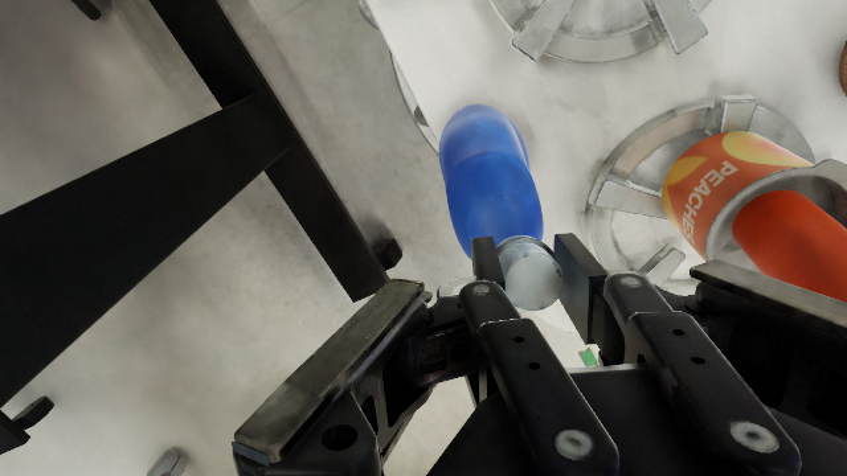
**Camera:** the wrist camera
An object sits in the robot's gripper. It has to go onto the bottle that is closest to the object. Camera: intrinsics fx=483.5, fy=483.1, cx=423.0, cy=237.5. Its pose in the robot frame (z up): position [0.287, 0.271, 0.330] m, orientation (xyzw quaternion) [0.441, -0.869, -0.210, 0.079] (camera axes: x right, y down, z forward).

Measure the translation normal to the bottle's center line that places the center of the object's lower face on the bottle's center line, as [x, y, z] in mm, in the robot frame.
[2.4, 3.3, 0.0]

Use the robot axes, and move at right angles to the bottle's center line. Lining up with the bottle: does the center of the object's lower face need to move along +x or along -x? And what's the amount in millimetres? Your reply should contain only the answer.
2.4 mm +x

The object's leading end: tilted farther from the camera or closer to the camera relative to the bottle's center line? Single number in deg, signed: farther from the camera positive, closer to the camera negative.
19

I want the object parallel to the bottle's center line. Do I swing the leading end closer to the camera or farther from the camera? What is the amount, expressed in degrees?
19 degrees closer

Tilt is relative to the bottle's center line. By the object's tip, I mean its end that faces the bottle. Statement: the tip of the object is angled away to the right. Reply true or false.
false

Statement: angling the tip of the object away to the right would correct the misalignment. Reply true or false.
true

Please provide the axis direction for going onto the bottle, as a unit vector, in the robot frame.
[0.00, 0.00, -1.00]
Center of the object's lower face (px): (519, 269)
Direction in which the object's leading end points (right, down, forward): [0.01, -0.10, 0.99]
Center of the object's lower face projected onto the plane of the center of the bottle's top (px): (512, 240)

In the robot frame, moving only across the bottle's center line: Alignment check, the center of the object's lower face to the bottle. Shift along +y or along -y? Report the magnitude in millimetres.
3.3 mm +y
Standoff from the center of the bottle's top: 24.2 mm
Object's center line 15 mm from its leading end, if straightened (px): (525, 291)
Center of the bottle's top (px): (502, 240)
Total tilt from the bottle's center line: 20 degrees
